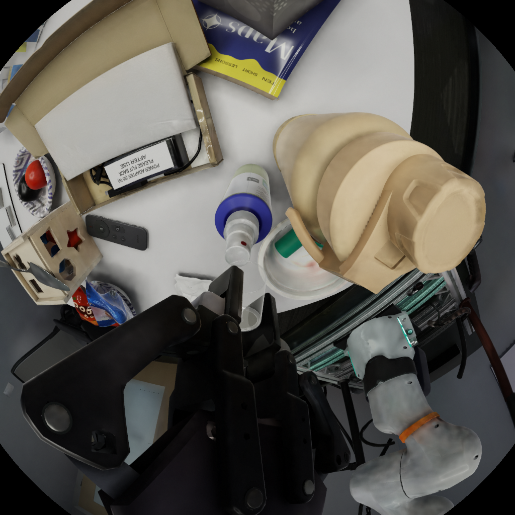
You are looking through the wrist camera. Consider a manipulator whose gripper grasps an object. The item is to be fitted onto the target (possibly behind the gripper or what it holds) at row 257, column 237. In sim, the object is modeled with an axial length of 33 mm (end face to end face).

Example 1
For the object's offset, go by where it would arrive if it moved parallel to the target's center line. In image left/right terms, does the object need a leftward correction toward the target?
Yes

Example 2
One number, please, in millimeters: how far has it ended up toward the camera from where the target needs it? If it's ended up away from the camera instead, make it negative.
-2.0 mm

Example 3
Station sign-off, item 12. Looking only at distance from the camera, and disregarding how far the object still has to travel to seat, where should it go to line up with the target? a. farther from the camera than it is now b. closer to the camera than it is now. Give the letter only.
b
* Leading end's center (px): (244, 277)
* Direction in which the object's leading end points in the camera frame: [0.02, -0.59, 0.80]
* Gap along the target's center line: 17.5 mm
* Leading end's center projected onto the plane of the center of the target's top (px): (246, 260)
